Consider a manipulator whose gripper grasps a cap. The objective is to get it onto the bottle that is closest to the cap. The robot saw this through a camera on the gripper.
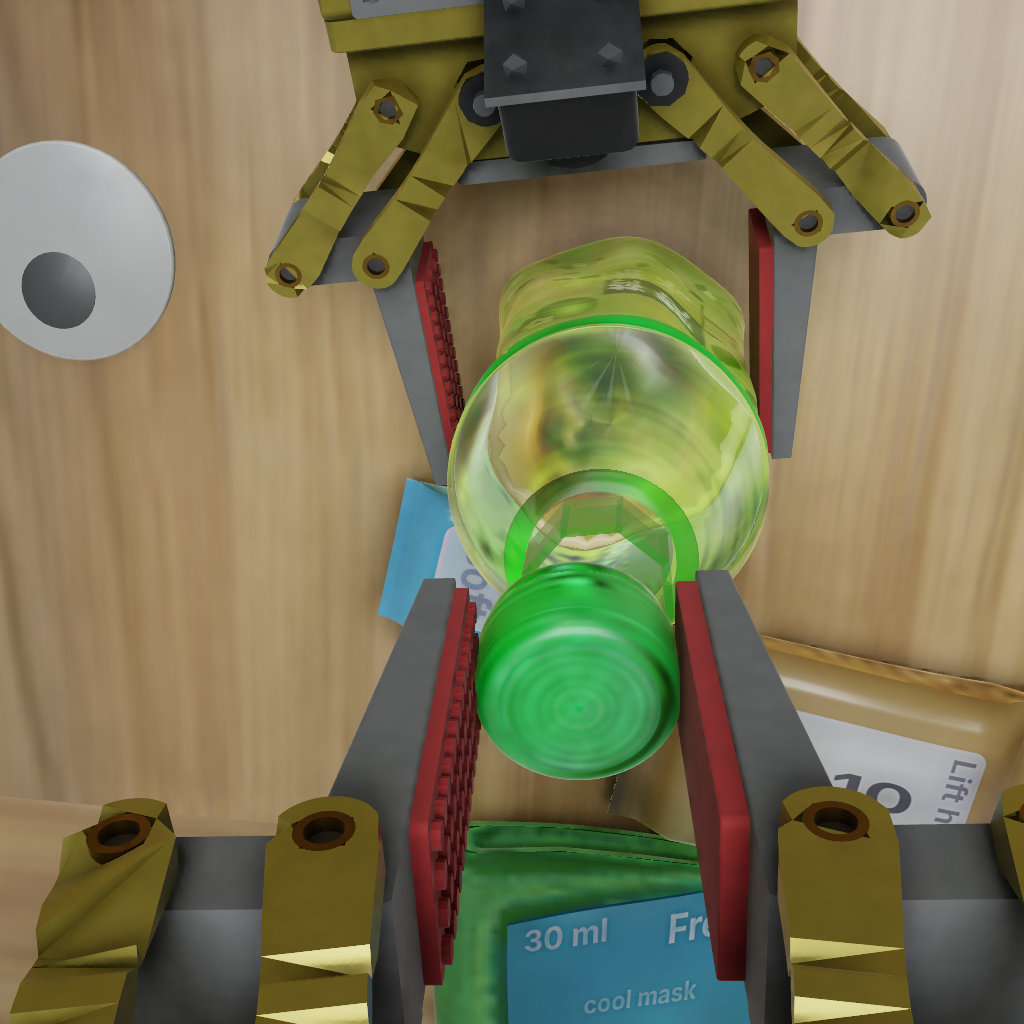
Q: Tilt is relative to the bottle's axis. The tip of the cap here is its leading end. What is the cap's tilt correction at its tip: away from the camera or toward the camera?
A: The tip needs 10° away from the camera.
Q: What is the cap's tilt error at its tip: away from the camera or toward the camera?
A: The tip is off by 10° toward the camera.
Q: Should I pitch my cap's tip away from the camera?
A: Yes.
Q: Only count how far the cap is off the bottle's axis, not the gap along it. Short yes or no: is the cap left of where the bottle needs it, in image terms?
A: Yes
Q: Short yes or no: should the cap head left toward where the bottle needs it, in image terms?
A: No
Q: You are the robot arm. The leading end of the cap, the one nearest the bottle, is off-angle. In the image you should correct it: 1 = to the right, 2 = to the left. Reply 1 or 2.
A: 1
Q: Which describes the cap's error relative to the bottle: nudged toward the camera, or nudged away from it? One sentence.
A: It's nudged away from the camera.
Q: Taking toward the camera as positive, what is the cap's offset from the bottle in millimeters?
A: -5.4 mm
